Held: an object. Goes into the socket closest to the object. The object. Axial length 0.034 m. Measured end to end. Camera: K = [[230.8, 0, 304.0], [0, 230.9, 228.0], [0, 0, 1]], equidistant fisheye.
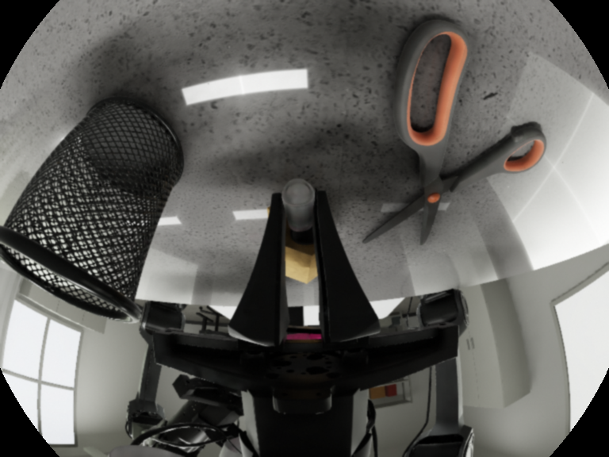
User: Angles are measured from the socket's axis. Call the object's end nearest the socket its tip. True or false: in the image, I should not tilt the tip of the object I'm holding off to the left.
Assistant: False
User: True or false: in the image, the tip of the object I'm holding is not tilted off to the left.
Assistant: True
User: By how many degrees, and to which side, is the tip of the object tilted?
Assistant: 3° to the right
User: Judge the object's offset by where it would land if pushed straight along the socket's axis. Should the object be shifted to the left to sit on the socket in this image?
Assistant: No
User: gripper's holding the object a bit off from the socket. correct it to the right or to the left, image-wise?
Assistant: to the right
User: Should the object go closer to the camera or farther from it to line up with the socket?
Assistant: Closer
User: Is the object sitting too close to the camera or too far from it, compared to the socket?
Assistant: Too far
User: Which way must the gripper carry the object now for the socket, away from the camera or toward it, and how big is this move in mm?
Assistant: Toward the camera, 2.1 mm.
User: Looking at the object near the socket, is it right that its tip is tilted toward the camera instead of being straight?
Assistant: No
